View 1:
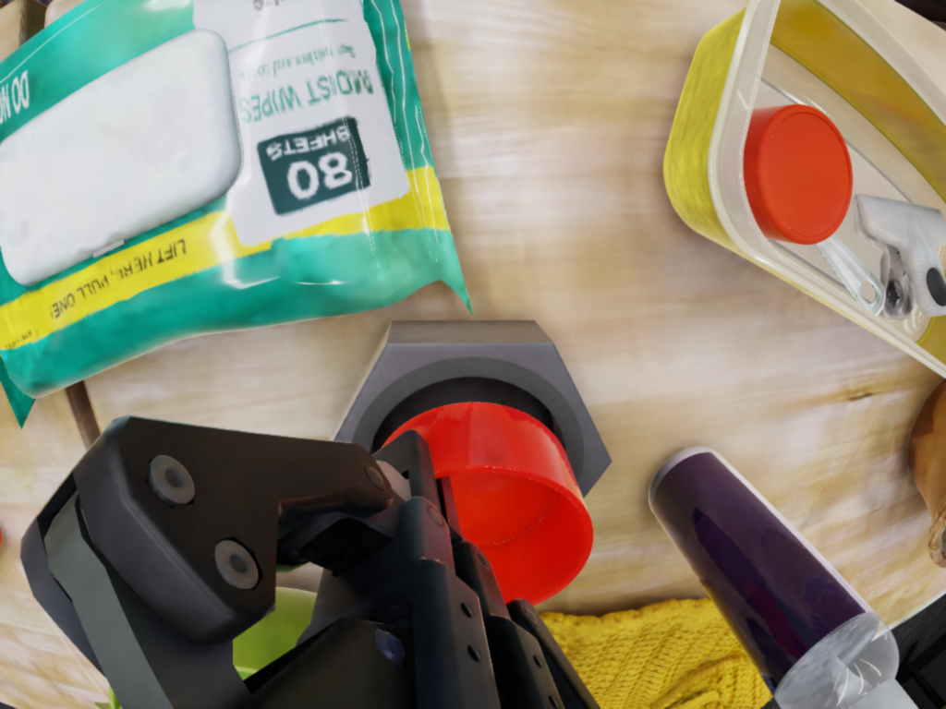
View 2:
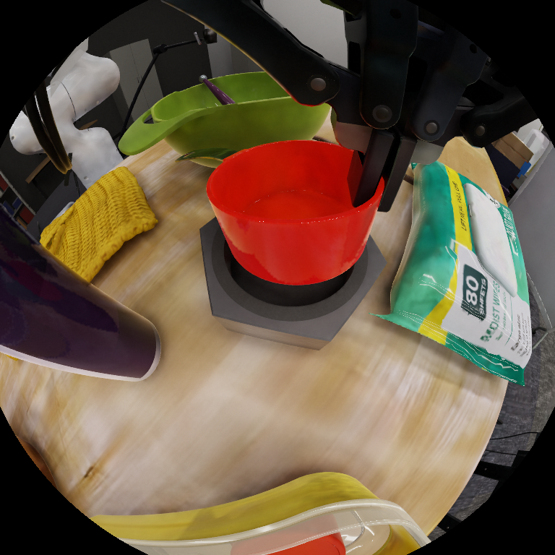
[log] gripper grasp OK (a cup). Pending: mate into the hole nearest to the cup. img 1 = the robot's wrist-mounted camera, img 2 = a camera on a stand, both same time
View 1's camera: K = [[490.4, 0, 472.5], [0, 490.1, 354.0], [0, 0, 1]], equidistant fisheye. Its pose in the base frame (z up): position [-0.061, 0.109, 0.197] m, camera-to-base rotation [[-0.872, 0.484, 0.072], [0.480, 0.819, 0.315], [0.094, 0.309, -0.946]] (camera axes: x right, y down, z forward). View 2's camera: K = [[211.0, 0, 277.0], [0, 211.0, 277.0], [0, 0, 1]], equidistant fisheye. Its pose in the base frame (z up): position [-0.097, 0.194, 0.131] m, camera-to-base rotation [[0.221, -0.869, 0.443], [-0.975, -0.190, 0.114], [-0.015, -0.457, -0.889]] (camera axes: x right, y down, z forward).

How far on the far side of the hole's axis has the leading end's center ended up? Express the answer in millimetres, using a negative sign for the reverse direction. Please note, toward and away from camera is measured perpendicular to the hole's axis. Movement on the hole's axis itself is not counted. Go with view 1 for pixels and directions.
-3
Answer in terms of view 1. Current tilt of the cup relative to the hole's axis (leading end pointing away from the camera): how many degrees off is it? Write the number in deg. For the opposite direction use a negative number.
-8
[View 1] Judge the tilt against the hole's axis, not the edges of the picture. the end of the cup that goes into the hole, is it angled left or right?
right
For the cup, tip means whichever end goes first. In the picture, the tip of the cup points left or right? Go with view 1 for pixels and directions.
right
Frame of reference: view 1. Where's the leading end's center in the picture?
(471, 482)
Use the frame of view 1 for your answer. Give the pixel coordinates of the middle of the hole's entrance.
(468, 469)
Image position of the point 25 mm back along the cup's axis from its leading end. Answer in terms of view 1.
(474, 532)
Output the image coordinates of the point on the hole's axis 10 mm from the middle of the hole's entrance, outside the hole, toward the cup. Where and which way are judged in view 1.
(471, 483)
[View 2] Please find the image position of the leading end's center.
(297, 228)
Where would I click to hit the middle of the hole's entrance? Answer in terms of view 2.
(290, 242)
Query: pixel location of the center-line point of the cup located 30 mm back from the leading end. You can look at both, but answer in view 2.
(294, 177)
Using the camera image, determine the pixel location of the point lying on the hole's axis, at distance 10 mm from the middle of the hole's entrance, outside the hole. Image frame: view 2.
(291, 231)
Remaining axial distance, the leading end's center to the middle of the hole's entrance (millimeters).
14 mm
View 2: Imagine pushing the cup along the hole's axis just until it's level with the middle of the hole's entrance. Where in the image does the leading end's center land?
(295, 244)
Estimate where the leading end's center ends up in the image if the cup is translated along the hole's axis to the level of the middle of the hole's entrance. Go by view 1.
(467, 462)
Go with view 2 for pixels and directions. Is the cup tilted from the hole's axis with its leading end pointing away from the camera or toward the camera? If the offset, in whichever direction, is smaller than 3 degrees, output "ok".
Toward
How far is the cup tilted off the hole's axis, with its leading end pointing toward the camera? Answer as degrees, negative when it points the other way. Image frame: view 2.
7
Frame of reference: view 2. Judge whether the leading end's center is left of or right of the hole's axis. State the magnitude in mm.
Right, 3 mm
